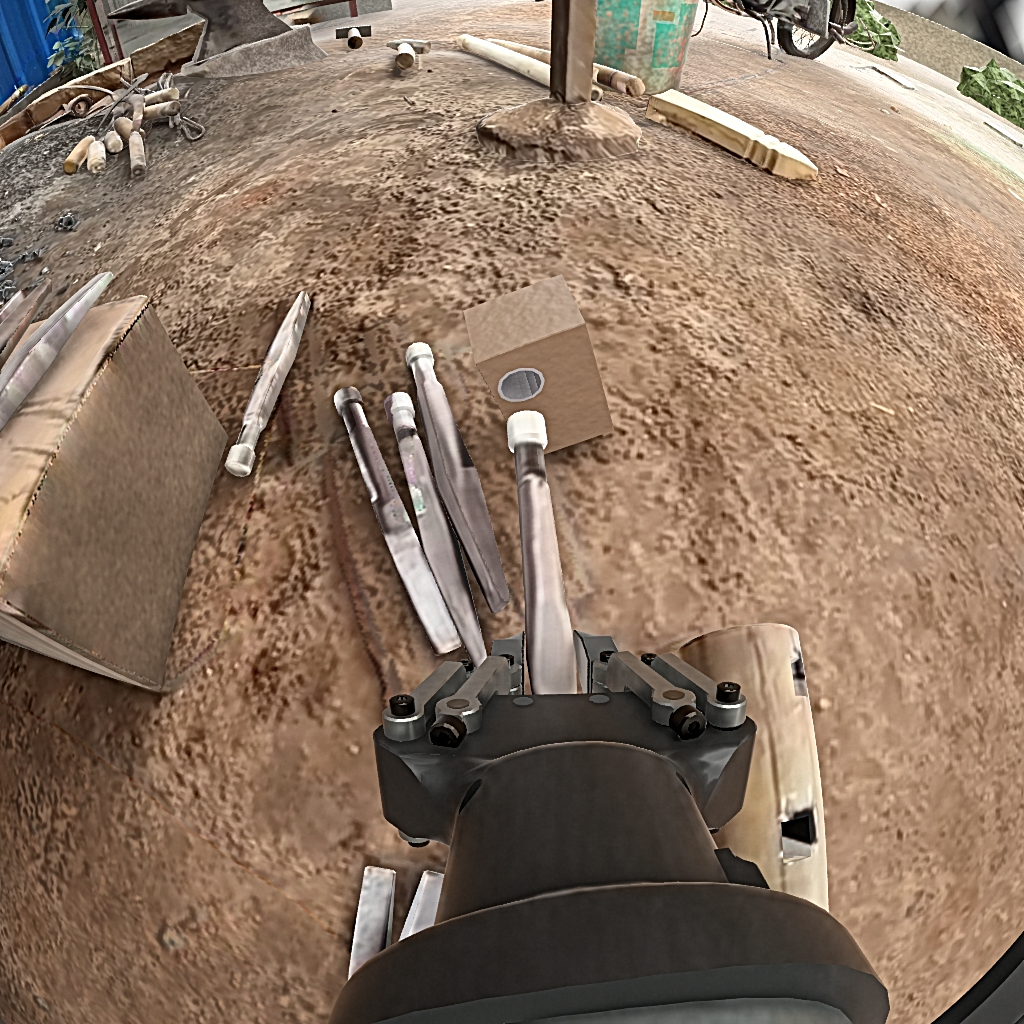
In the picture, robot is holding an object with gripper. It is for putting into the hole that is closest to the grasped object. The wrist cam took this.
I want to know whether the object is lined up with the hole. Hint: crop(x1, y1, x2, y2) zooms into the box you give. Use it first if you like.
crop(420, 320, 630, 530)
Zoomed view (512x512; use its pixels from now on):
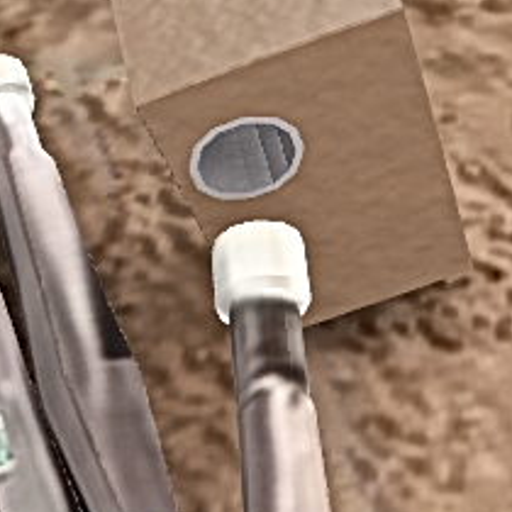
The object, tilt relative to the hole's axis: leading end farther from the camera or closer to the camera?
Closer
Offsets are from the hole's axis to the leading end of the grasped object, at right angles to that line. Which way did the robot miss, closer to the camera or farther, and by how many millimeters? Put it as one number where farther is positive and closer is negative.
+5.8 mm
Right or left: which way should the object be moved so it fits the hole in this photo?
right
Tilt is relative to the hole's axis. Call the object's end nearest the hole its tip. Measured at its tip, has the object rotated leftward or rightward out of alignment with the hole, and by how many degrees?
Rightward, 7.5°
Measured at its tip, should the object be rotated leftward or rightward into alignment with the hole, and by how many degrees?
Leftward, 7.5°
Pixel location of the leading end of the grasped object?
(256, 243)
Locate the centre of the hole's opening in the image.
(246, 159)
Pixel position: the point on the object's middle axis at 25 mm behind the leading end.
(266, 337)
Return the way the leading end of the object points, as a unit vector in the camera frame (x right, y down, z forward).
[-0.07, -0.88, 0.48]
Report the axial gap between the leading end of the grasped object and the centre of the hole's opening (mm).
20.0
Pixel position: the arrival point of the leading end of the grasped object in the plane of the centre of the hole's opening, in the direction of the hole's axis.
(238, 179)
